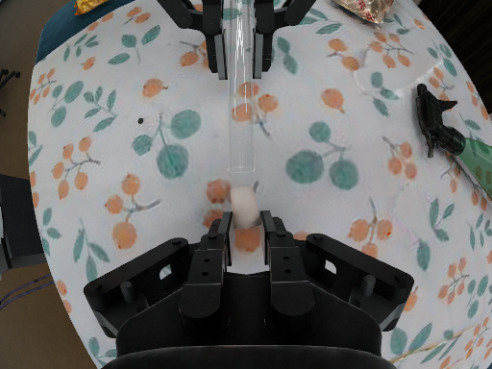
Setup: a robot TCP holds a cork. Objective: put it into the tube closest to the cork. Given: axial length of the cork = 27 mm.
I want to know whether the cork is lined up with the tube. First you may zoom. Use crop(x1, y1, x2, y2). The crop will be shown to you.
crop(190, 150, 290, 250)
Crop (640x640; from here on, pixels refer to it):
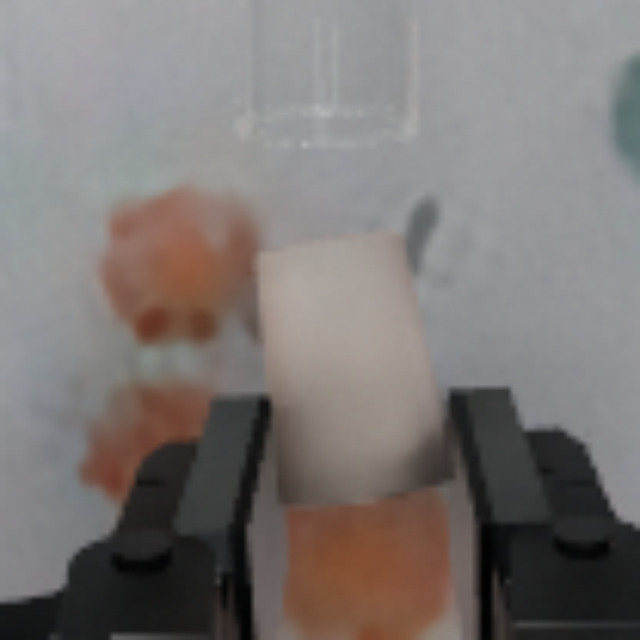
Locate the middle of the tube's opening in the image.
x=327, y=132
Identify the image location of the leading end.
x=328, y=242
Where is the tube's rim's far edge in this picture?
x=328, y=146
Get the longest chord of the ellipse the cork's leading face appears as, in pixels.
150
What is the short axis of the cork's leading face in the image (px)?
8
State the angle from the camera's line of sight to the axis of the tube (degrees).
79
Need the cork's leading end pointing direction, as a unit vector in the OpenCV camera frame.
[-0.16, -0.98, 0.07]
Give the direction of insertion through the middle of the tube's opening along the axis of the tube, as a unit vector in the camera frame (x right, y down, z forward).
[-0.02, -0.99, 0.13]
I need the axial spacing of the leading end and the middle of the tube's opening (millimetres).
11.7
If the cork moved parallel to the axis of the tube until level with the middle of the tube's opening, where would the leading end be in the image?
x=326, y=134
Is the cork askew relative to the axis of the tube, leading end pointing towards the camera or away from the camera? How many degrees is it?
3° towards
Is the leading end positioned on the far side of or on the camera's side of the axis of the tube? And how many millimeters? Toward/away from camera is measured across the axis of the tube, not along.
Unclear from this view: somewhere between 9.0 mm to the camera's side and 6.0 mm to the far side. I'd look again from closer, or from another side.
